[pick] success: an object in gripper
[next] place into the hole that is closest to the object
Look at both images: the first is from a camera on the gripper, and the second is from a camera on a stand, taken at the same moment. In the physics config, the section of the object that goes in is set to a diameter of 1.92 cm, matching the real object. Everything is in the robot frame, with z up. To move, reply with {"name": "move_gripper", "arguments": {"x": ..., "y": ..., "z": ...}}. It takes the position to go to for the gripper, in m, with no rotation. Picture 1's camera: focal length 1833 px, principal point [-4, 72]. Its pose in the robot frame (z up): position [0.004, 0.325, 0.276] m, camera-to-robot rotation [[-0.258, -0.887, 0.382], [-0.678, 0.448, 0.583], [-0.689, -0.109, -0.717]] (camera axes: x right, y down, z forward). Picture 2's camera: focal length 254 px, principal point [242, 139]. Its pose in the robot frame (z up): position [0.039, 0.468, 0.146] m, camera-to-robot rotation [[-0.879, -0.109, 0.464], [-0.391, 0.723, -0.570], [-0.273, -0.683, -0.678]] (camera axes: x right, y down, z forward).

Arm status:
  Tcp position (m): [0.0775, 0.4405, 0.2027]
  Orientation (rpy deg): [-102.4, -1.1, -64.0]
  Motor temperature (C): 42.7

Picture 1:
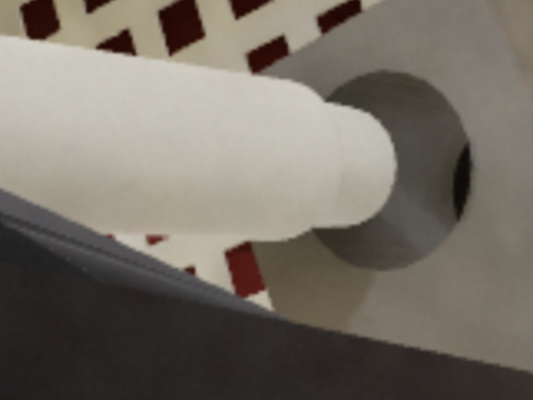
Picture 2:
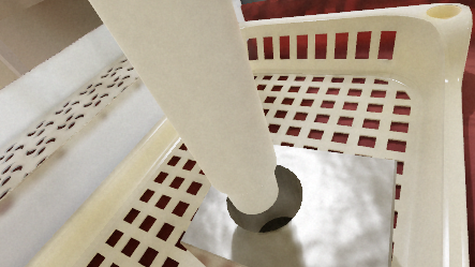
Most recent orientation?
[-102.4, -1.1, -64.0]
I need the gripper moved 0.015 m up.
{"name": "move_gripper", "arguments": {"x": 0.0775, "y": 0.4405, "z": 0.2177}}
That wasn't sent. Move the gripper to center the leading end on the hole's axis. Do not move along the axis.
{"name": "move_gripper", "arguments": {"x": 0.0764, "y": 0.4383, "z": 0.2027}}
